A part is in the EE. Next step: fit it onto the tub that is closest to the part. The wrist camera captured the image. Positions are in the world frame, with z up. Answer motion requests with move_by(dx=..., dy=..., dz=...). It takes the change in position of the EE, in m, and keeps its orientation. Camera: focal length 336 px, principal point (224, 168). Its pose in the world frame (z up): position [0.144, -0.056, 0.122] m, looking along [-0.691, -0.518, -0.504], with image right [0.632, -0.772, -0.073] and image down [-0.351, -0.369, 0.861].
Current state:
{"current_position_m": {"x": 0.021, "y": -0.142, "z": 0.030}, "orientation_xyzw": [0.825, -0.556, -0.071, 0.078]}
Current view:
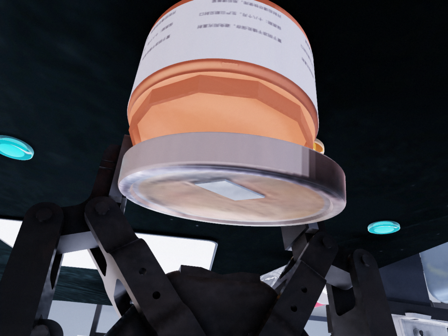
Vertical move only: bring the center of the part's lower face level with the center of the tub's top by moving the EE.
move_by(dx=0.000, dy=0.000, dz=-0.015)
